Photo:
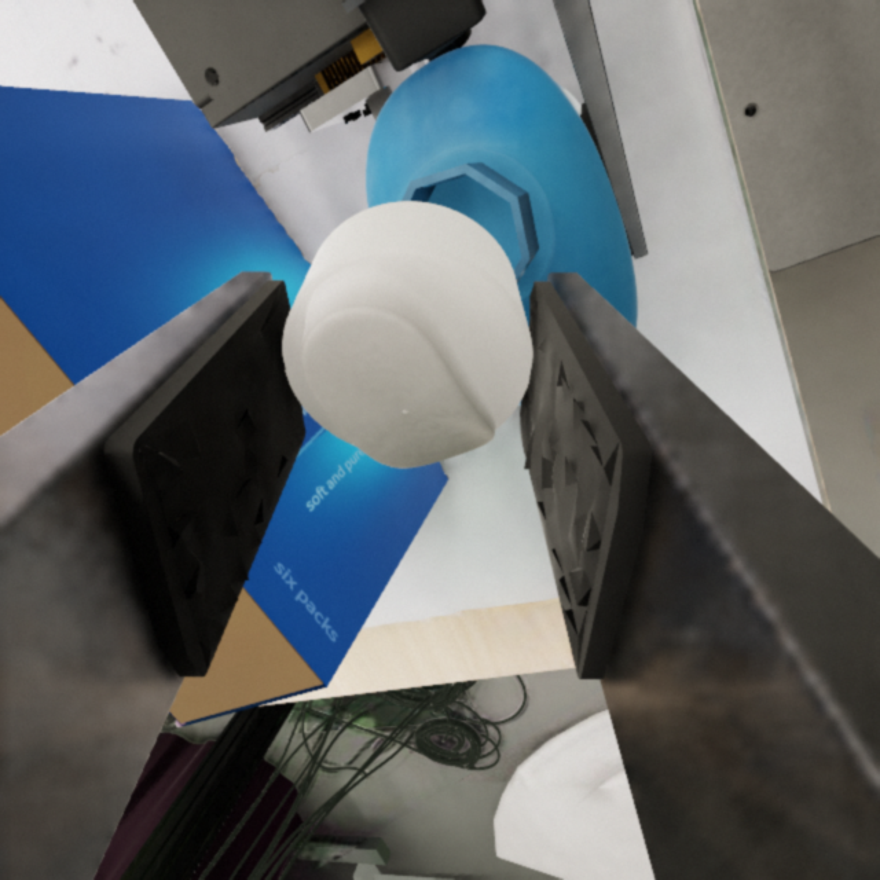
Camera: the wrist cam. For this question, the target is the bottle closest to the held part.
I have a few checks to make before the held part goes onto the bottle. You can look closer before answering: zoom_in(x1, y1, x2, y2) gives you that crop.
zoom_in(270, 40, 670, 440)
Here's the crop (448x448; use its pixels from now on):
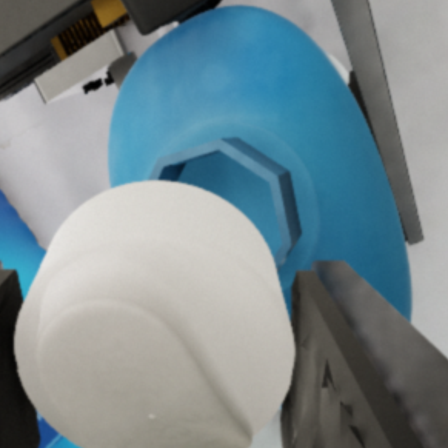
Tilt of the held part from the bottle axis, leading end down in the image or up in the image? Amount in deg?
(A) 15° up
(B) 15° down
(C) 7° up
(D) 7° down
A
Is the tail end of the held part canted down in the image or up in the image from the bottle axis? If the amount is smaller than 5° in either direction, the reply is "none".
down
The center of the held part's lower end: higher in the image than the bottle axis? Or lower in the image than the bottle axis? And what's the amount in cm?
lower, 0.58 cm
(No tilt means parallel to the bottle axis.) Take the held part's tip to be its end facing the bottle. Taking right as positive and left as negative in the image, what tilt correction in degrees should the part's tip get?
15°
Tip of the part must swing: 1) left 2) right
2
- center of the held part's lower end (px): (160, 300)
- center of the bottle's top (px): (208, 231)
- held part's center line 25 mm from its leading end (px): (150, 419)
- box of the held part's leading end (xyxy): [41, 181, 278, 394]
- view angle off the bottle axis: 17°
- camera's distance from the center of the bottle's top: 10.8 cm
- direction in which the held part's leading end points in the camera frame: [0.01, -0.67, 0.74]
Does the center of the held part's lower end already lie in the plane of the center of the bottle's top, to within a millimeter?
no
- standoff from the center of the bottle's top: 2.23 cm
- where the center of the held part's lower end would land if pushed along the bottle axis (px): (204, 268)
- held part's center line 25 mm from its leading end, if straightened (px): (80, 359)
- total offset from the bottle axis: 0.59 cm
